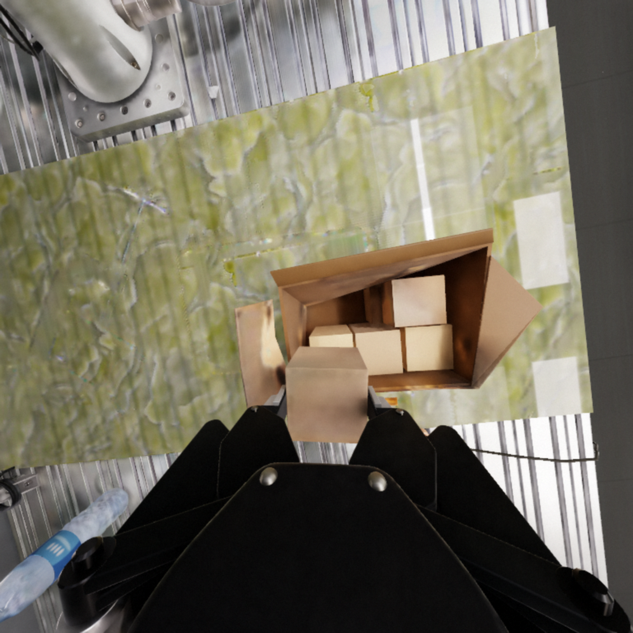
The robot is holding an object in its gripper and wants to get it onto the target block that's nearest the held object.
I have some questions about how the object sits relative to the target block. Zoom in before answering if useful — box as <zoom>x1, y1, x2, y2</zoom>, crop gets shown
<zoom>270, 310, 380, 420</zoom>
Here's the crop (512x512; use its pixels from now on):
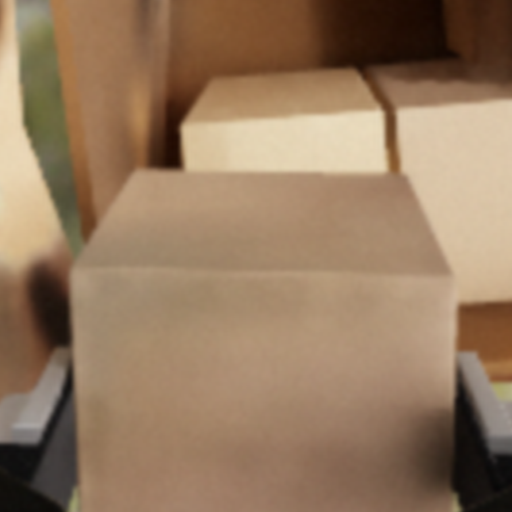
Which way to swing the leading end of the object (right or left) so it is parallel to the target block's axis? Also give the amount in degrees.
right, 1°
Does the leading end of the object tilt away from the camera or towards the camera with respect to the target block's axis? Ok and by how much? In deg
towards, 4°
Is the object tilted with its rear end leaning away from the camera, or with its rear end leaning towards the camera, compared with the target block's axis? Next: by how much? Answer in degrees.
away, 4°
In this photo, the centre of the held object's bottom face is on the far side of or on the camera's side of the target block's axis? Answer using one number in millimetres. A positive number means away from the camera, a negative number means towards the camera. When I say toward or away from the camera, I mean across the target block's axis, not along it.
0.8
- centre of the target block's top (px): (288, 217)
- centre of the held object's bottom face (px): (271, 298)
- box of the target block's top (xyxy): [179, 111, 397, 320]
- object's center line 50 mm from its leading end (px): (270, 430)
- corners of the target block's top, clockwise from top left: (179, 124), (384, 111), (397, 311), (195, 320)
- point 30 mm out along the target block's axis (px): (288, 250)
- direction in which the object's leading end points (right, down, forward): [0.06, -0.14, 0.99]
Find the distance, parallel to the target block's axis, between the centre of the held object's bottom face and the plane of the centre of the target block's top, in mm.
Can't tell exactly at this size: roughly 50 to 77 mm. A closer look would help.
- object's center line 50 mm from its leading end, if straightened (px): (265, 410)
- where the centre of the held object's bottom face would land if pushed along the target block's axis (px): (275, 219)
